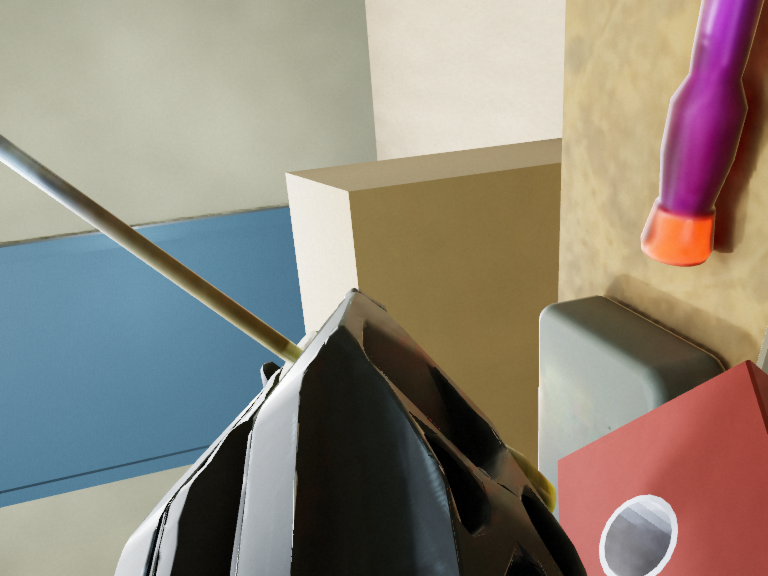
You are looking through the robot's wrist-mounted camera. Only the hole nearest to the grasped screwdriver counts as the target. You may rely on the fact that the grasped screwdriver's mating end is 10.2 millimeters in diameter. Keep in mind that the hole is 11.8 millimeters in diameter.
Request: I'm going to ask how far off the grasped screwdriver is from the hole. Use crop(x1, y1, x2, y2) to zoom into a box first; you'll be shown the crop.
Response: crop(450, 316, 710, 576)
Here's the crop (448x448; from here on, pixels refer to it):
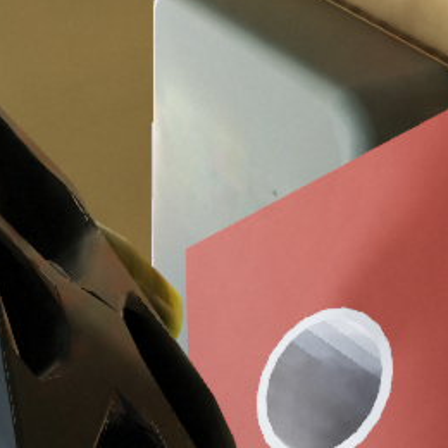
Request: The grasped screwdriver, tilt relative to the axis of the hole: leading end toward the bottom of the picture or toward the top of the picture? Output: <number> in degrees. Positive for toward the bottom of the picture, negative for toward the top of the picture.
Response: -1
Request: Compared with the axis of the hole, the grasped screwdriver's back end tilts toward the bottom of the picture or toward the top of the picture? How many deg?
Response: Down, 1°
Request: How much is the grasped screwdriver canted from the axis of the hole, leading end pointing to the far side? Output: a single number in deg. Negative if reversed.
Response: 0
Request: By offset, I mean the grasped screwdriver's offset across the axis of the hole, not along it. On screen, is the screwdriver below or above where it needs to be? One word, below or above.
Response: below
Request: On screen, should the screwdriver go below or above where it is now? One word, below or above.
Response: above
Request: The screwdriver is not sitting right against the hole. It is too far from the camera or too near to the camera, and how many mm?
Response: Too far from the camera, by 1.5 mm.
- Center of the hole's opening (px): [321, 384]
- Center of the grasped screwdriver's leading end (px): [146, 329]
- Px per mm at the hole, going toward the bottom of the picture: 12.0
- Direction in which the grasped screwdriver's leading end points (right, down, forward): [0.79, 0.54, 0.30]
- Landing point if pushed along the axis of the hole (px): [284, 420]
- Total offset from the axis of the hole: 4.5 mm
